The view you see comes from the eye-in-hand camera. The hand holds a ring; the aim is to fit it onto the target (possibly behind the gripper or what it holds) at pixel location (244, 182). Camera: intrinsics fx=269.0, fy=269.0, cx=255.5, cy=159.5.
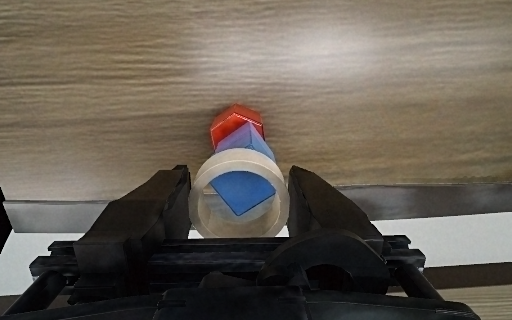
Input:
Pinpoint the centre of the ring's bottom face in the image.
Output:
(239, 190)
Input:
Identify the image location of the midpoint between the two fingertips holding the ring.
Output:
(239, 192)
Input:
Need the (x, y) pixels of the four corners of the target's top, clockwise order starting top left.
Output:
(202, 176), (251, 143), (284, 189), (237, 218)
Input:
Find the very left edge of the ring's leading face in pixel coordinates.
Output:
(193, 190)
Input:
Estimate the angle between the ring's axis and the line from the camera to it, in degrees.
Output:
27 deg
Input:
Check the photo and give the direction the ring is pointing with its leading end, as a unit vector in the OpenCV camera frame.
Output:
[-0.05, -0.35, 0.93]
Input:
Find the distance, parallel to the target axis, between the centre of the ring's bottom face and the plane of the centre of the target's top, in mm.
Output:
14.1 mm
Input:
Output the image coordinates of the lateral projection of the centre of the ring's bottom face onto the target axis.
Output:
(243, 196)
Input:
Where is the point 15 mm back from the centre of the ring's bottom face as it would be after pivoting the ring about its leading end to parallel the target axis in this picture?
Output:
(239, 207)
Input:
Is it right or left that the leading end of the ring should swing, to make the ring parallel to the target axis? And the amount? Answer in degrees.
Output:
Right, 1 deg
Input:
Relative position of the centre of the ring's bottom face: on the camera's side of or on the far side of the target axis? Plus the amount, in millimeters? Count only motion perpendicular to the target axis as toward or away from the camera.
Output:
Camera's side, 2.6 mm
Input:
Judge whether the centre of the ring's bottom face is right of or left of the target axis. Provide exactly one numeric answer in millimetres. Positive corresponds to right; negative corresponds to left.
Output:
-1.9
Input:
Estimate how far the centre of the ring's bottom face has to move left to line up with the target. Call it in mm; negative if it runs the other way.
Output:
-1.9
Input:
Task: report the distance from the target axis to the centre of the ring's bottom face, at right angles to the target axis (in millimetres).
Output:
3.2 mm
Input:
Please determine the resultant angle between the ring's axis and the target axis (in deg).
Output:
1 deg
